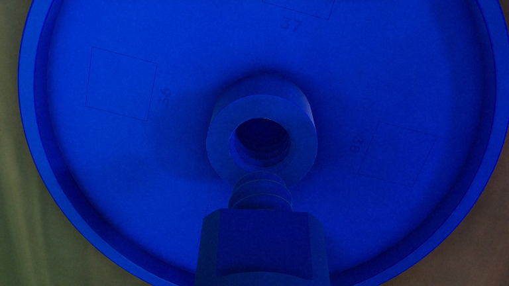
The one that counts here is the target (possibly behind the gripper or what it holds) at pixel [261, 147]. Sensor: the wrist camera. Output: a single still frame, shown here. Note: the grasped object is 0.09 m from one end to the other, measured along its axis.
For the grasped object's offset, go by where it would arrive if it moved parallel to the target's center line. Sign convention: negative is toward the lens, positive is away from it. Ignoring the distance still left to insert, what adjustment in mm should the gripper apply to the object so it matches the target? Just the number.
-4.5
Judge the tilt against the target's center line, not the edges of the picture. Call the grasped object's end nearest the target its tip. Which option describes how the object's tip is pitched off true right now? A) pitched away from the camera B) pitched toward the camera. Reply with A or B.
B
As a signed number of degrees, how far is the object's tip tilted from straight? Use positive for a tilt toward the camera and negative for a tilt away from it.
+14°
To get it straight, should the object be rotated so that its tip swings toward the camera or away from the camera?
Away from the camera
